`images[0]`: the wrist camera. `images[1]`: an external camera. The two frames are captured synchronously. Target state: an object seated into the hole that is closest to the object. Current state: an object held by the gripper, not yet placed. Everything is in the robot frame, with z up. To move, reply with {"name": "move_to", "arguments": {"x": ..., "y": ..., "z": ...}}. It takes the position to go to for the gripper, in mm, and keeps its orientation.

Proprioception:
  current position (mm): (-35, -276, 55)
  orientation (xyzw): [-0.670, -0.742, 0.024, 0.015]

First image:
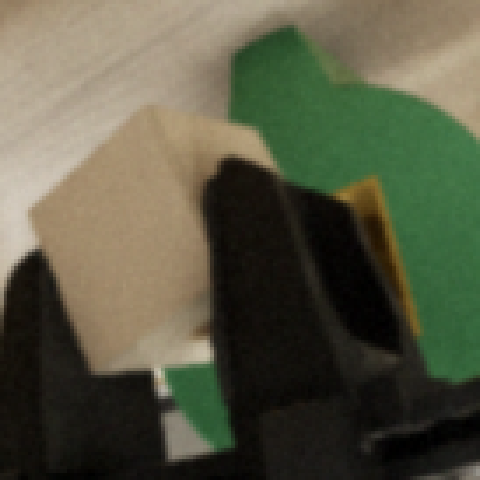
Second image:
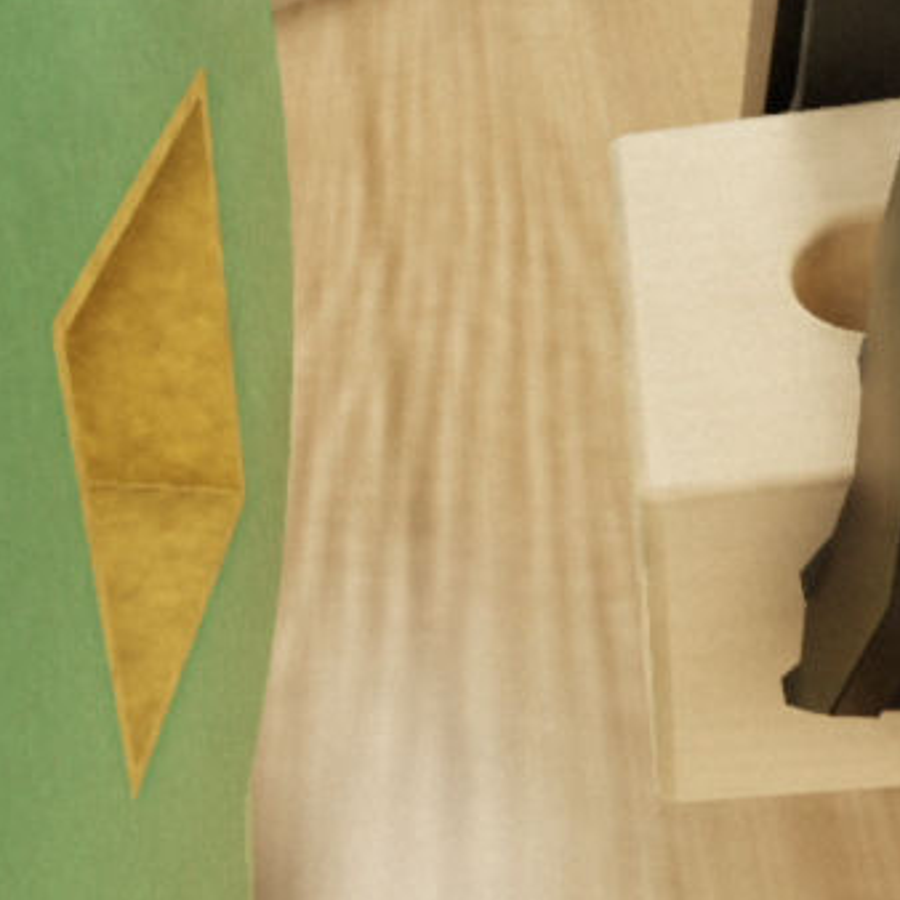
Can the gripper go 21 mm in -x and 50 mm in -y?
{"name": "move_to", "arguments": {"x": -56, "y": -326, "z": 55}}

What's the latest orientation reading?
[-0.670, -0.742, 0.024, 0.015]
